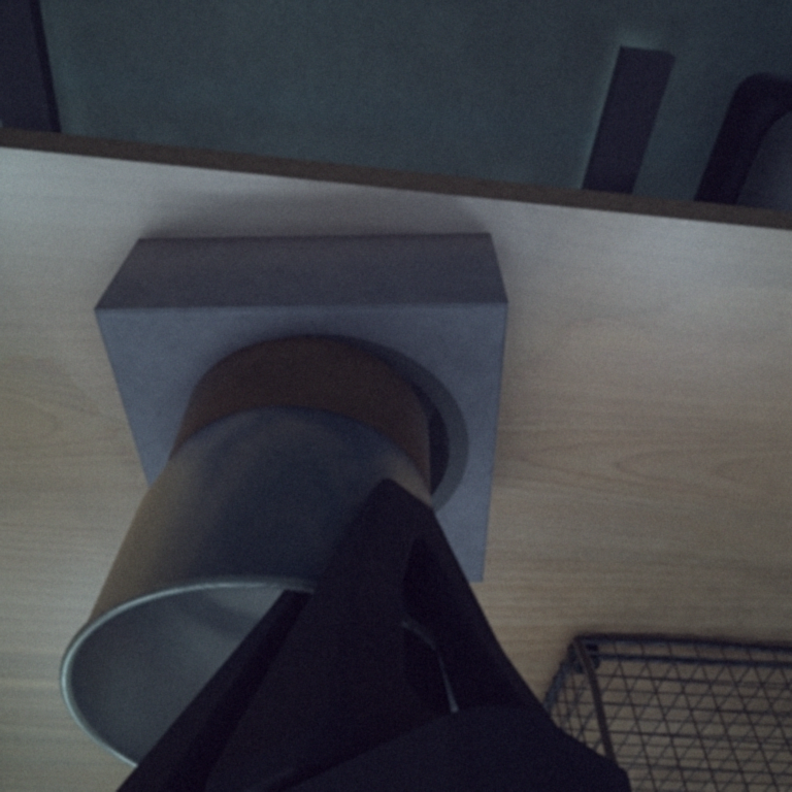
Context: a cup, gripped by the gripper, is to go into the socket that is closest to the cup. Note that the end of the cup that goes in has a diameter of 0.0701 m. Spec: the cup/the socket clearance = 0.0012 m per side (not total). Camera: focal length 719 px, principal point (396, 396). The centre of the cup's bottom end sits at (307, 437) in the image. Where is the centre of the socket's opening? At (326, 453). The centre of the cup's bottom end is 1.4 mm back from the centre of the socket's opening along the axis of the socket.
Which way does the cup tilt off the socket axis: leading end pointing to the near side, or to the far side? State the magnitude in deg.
0°
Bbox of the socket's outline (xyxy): [203, 351, 449, 536]
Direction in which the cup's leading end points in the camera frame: [0.00, -0.60, 0.80]
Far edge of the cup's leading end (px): (298, 519)
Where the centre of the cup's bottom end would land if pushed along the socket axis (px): (308, 434)
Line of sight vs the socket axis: 42°
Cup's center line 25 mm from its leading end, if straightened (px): (299, 500)
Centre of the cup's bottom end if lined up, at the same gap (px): (326, 456)
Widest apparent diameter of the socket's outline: 248 px
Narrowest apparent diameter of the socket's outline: 183 px
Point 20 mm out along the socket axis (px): (321, 502)
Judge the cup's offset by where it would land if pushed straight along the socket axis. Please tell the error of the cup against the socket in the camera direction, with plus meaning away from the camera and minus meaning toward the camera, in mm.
-7 mm
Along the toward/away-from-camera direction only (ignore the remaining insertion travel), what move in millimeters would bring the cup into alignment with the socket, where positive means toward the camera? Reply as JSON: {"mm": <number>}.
{"mm": -7}
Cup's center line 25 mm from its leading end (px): (298, 500)
